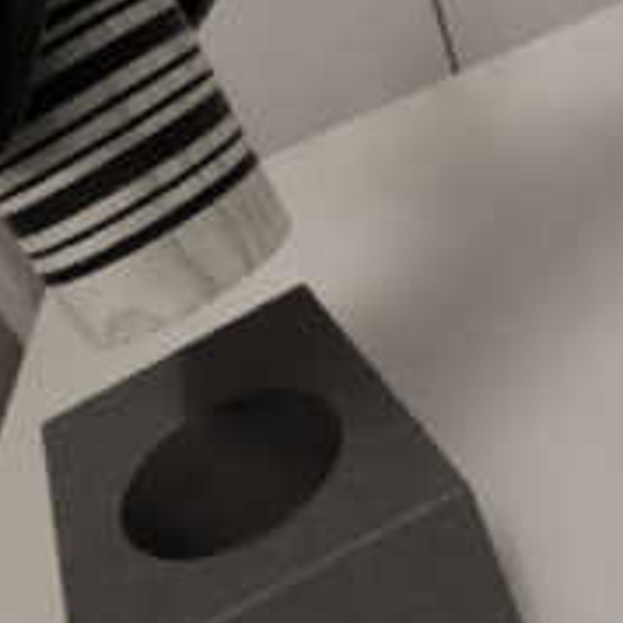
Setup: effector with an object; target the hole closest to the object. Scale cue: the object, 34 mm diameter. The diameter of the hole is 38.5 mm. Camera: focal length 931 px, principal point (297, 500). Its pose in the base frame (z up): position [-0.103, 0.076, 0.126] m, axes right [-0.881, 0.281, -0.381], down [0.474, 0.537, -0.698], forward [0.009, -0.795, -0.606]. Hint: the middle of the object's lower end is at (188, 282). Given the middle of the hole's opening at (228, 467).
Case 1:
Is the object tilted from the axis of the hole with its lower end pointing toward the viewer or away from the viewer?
toward
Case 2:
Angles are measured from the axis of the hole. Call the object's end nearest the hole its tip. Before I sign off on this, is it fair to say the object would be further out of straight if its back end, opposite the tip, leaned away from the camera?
Yes
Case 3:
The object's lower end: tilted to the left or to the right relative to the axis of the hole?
right
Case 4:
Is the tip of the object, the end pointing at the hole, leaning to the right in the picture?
Yes
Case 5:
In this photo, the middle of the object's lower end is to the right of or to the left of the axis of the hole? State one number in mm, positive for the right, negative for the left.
8.3
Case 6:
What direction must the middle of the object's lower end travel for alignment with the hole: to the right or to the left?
left
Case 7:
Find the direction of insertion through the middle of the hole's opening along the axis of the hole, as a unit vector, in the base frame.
[0.00, 0.00, -1.00]
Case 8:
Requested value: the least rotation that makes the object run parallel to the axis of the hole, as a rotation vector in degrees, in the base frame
[-11, -2, 0]
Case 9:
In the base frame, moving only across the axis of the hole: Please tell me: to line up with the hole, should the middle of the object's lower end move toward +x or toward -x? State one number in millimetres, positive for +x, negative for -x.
8.1
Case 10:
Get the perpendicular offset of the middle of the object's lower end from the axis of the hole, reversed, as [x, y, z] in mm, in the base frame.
[8.1, 5.4, 0.0]
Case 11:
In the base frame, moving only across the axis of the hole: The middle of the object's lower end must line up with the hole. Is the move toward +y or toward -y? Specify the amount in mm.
+y, 5.4 mm
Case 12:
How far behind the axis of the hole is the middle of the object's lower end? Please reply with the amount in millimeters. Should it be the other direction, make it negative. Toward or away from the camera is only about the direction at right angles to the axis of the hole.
5.1
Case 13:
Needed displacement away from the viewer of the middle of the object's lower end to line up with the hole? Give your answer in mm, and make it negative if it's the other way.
-5.1
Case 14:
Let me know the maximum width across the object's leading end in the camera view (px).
238 px
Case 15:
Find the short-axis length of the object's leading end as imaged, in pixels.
50 px
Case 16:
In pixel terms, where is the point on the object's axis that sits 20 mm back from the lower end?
(111, 152)
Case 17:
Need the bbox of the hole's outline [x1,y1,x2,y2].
[120, 388, 342, 560]
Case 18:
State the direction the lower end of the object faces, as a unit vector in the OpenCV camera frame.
[0.46, 0.77, 0.44]
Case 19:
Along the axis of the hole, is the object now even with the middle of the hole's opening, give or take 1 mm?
no
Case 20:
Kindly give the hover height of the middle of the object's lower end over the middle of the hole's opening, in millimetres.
27.7 mm
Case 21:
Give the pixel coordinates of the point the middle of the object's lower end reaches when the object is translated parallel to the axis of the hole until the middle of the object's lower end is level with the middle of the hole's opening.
(265, 426)
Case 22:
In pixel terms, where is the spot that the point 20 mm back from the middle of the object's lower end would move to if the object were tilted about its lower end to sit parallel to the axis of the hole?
(118, 154)
